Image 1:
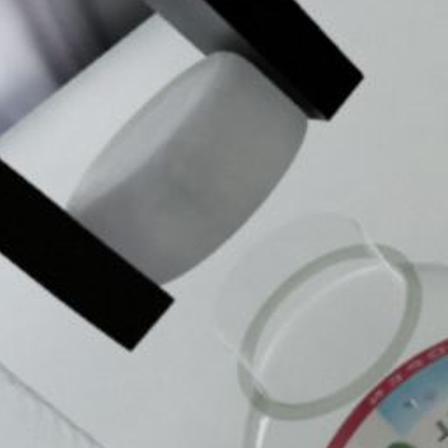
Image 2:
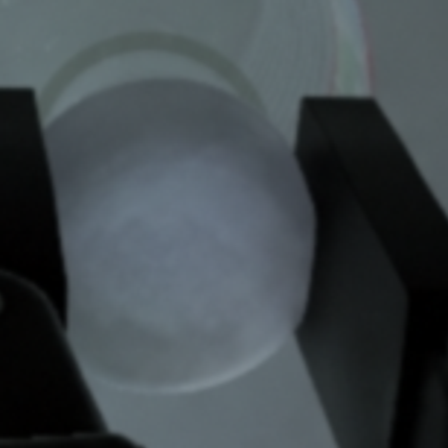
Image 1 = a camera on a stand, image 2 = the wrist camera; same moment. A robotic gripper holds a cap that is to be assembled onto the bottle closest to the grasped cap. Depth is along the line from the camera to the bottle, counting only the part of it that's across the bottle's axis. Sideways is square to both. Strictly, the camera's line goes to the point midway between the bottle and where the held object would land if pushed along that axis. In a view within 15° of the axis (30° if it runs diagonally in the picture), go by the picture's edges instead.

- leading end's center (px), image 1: (223, 193)
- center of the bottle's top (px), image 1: (289, 278)
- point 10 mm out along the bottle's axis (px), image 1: (247, 230)
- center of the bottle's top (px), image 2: (152, 175)
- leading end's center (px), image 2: (154, 209)
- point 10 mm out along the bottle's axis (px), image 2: (157, 197)
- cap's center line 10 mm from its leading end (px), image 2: (169, 263)
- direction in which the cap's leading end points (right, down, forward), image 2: [0.01, -0.39, 0.92]
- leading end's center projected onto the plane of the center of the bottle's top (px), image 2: (147, 173)
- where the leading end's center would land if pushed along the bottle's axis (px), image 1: (293, 276)
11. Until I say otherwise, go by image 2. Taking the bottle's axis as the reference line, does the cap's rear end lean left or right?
right
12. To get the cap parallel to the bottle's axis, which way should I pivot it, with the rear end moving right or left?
left
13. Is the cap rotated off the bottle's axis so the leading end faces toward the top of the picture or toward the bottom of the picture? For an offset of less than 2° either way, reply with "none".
up
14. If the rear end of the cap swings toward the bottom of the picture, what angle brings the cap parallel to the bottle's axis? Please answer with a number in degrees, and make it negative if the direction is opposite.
-16
